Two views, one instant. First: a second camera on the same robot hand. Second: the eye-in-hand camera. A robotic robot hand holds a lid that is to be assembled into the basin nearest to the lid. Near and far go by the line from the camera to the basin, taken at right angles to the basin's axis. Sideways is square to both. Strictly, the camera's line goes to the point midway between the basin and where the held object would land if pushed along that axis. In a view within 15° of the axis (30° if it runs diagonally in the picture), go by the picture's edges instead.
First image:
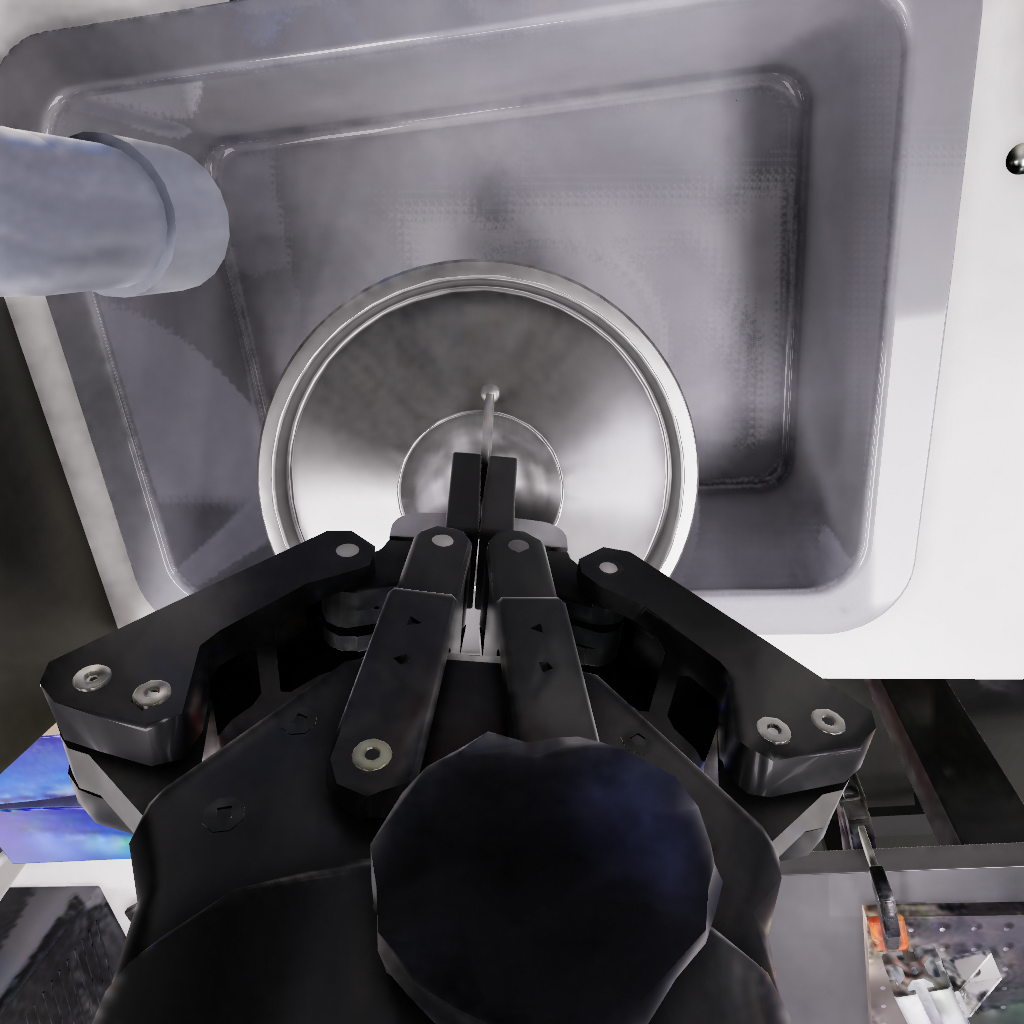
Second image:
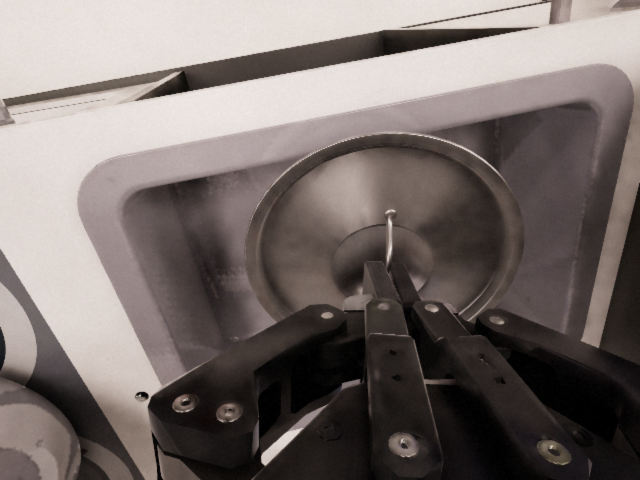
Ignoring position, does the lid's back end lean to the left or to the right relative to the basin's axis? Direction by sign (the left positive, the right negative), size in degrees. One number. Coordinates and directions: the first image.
-11
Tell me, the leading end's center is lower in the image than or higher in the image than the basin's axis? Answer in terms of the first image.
Lower
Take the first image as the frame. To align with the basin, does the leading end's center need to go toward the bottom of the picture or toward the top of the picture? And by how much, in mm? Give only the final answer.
Up, 32.1 mm
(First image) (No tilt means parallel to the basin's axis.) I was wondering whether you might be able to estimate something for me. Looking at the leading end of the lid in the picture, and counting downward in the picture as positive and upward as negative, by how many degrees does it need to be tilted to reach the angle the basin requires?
-6°
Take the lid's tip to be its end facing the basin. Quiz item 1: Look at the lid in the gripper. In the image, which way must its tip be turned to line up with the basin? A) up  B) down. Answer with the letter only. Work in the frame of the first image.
A
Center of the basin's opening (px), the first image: (465,356)
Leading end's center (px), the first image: (480,483)
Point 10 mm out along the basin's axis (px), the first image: (457,363)
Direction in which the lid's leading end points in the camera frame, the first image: [-0.04, -0.29, 0.96]
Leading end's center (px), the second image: (379,254)
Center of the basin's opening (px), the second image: (382,288)
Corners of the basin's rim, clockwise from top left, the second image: (106,195), (606,95), (560,349), (212,434)
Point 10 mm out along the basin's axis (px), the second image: (388,299)
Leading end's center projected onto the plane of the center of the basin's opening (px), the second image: (368,237)
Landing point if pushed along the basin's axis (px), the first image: (491,462)
